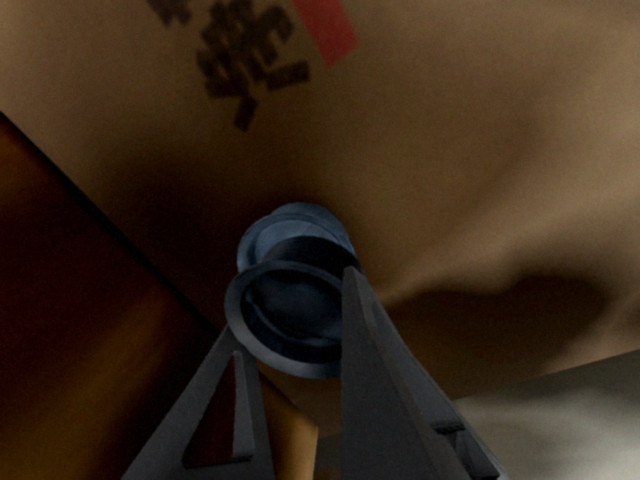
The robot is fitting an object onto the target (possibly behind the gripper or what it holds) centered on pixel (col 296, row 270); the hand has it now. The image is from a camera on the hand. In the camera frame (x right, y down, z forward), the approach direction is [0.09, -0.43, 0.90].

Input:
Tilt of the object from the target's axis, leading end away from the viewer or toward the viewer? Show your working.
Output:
Leading end at (313, 283)
30 mm back along its center line: (299, 319)
If it were straight, that would be at (306, 317)
The difference has a component of 3.7 px away from the viewer
At about 1.5 px/mm, that's 3.7 / 1.5 = 2.5 mm
Its rear end leans asin(2.5 / 30) = 5° that way, so its leading end points toward the viewer
Final answer: toward
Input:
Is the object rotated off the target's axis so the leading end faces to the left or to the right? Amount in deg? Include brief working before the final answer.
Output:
Leading end at (313, 283)
30 mm back along its center line: (299, 319)
If it were straight, that would be at (306, 317)
The difference has a component of 6.8 px to the left
At about 1.98 px/mm, that's 6.8 / 1.98 = 3.4 mm
Its rear end leans asin(3.4 / 30) = 7° that way, so its leading end points to the right
Final answer: 7° right
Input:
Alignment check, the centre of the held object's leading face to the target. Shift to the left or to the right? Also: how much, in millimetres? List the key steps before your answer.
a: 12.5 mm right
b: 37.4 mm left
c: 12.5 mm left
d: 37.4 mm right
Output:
Leading end at (313, 283), target at (296, 270)
Gap along the axis ≈ 5.2 mm
Pushed straight on, it lands at (314, 278)
Its miss has a component of 20.0 px to the right
Scale that way ≈ 1.6 px/mm
Offset = 20.0 / 1.6 = 12.5 mm
Final answer: c
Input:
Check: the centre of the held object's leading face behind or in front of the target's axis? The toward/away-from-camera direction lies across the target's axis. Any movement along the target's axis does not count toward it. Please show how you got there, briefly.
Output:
Leading end at (313, 283), target at (296, 270)
Gap along the axis ≈ 5.2 mm
Pushed straight on, it lands at (314, 278)
Its miss has a component of 3.2 px away from the viewer
Scale that way ≈ 1.33 px/mm
Offset = 3.2 / 1.33 = 2.4 mm
Final answer: behind
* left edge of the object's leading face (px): (263, 265)
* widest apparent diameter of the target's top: 122 px
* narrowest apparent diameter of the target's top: 102 px
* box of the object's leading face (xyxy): [263, 234, 368, 322]
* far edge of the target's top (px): (285, 315)
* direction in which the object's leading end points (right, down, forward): [0.22, -0.46, 0.86]
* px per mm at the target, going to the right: 1.6
